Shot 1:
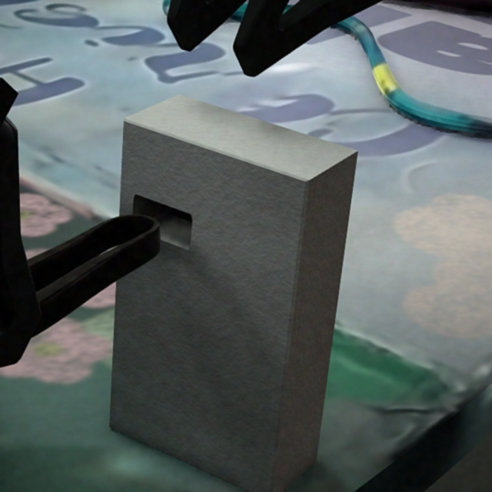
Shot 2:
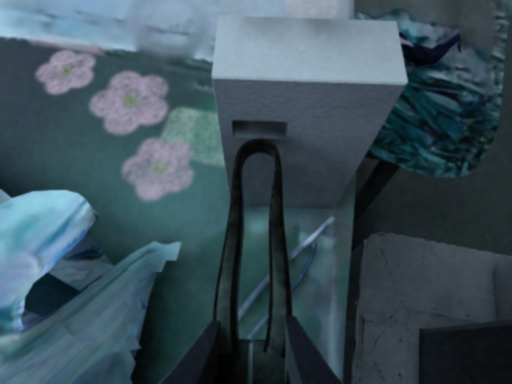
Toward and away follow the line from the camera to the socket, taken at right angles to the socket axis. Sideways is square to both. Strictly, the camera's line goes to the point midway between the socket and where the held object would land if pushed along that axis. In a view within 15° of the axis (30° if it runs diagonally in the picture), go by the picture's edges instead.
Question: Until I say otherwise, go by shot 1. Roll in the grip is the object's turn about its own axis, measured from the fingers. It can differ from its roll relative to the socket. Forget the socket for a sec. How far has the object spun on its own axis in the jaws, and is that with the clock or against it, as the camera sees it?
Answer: 6 degrees against the clock
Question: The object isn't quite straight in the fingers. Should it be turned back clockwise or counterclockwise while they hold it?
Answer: It should be turned back clockwise, 6 degrees.
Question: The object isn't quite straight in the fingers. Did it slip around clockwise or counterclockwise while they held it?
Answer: It slipped around counterclockwise, 6 degrees.
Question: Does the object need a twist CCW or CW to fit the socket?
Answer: It needs a 7° twist CW.
